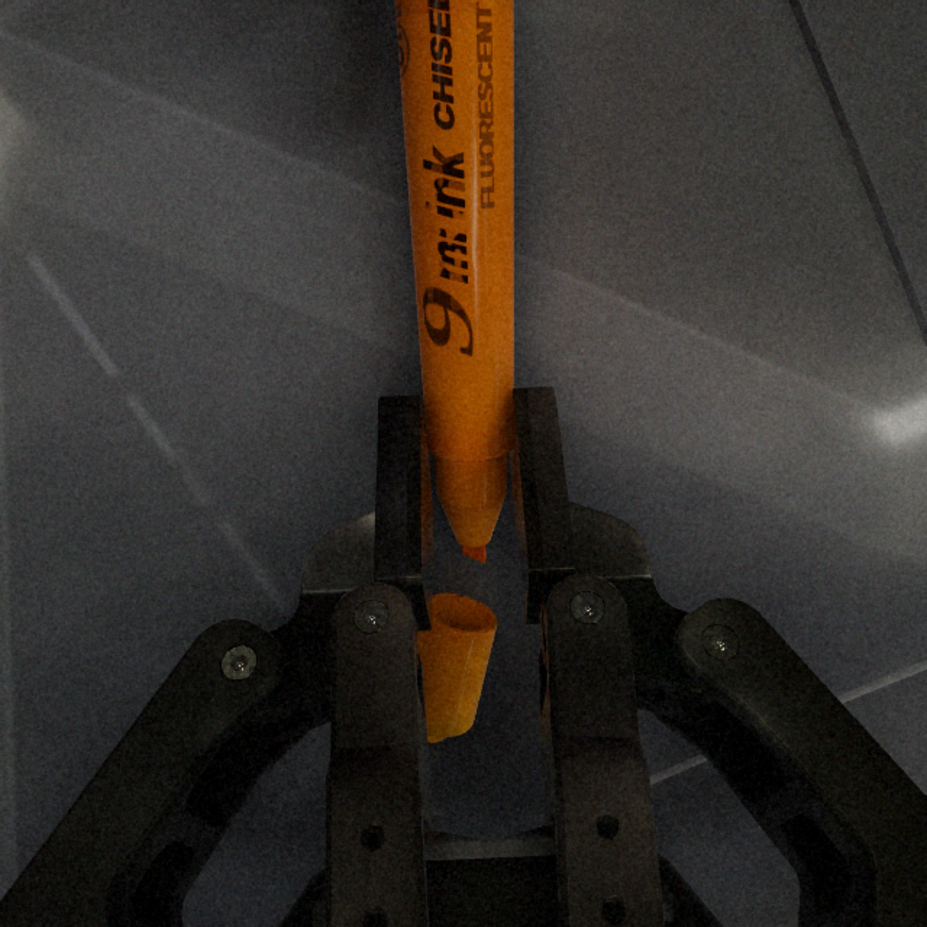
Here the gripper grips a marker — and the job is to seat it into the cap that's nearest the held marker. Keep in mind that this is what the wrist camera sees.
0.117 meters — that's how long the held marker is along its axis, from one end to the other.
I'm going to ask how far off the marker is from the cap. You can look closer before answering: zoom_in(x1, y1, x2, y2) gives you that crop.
zoom_in(310, 400, 610, 700)
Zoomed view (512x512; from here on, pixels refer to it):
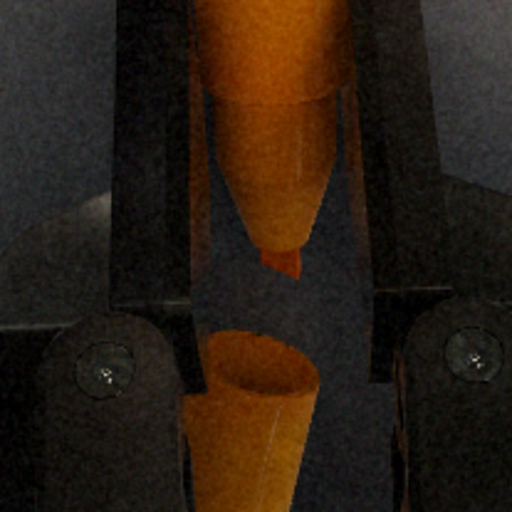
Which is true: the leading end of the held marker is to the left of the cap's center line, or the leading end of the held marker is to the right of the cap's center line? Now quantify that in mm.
0.4 mm right
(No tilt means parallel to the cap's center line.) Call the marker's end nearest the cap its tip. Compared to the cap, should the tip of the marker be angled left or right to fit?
Left.
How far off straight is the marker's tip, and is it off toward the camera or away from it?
8.0°, away from the camera
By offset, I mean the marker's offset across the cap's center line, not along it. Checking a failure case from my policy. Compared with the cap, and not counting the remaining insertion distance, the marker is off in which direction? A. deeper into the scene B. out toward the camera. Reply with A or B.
A
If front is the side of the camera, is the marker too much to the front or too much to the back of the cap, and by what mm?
Too much to the back, 1.8 mm.
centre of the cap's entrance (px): (257, 363)
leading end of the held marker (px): (285, 274)
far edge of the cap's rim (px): (264, 338)
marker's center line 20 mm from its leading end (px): (280, 125)
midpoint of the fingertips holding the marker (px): (271, 41)
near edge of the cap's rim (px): (249, 391)
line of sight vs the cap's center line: 61.3 degrees
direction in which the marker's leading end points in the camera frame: [0.04, 0.91, 0.41]
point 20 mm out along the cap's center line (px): (298, 217)
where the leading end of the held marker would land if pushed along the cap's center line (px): (262, 357)
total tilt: 17.0 degrees
